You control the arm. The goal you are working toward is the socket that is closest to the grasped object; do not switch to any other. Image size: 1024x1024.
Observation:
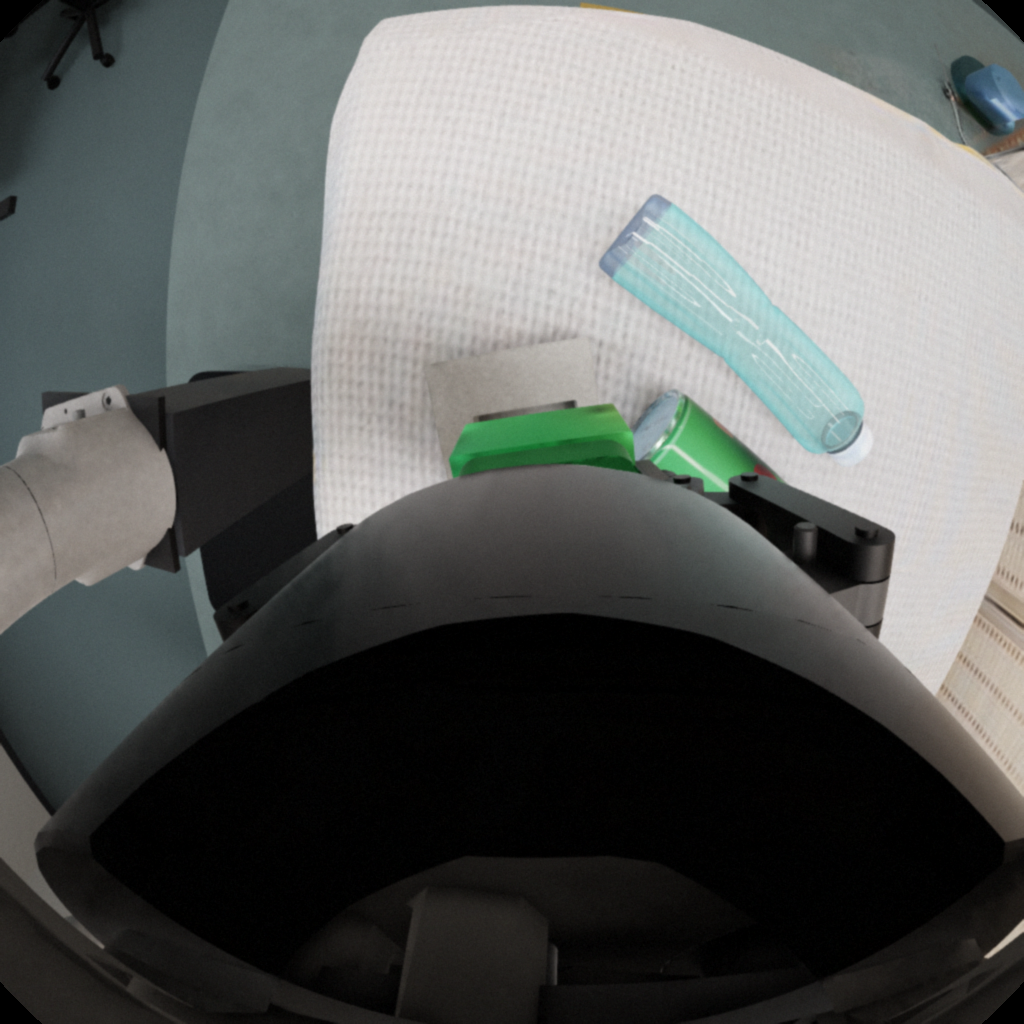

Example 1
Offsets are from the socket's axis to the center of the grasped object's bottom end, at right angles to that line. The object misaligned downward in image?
No
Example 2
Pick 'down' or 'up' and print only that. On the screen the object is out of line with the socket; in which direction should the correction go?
down
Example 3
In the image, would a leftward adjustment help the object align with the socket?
Yes
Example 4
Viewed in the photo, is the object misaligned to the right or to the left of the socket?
Right
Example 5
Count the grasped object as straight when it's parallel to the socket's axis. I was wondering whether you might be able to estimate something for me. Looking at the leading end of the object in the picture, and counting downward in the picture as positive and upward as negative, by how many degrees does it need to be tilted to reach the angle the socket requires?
+6°
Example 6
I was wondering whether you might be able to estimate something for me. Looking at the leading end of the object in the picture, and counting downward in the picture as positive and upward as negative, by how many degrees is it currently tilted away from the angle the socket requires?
-6°
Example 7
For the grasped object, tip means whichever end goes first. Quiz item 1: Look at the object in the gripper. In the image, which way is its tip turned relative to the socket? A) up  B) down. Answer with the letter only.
A
